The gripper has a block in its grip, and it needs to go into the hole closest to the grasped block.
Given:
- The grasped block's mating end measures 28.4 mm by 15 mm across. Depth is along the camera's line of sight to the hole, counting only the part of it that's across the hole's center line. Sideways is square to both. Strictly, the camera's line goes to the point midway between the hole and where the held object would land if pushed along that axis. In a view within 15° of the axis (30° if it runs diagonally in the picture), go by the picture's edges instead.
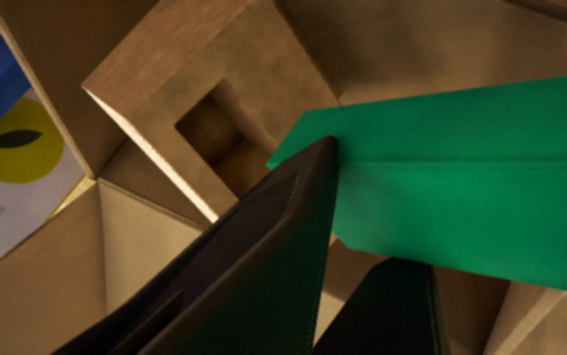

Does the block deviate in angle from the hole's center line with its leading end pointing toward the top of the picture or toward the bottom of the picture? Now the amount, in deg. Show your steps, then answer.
Leading end at (327, 181)
50 mm back along its center line: (537, 190)
If it were straight, that would be at (518, 282)
The difference has a component of 88.9 px toward the top of the picture
At about 7.08 px/mm, that's 88.9 / 7.08 = 12.6 mm
Its rear end leans asin(12.6 / 50) = 15° that way, so its leading end points toward the bottom of the picture
=> down, 15°

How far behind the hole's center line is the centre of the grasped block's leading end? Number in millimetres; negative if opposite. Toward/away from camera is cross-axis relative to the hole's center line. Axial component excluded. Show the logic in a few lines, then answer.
Leading end at (327, 181), hole at (235, 145)
Gap along the axis ≈ 33.1 mm
Pushed straight in, it lands at (257, 144)
Its miss has a component of 18.5 px away from the viewer
Scale that way ≈ 3.43 px/mm
Offset = 18.5 / 3.43 = 5.4 mm
=> 5.4

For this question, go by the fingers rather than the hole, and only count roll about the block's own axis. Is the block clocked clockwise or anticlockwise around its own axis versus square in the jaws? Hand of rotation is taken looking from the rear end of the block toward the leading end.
anticlockwise

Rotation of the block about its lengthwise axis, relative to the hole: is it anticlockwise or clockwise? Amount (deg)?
anticlockwise, 3°
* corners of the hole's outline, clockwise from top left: (172, 125), (224, 76), (291, 162), (246, 207)
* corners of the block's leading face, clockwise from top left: (304, 109), (383, 196), (348, 250), (263, 164)
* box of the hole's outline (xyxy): [172, 76, 291, 207]
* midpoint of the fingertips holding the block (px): (359, 214)
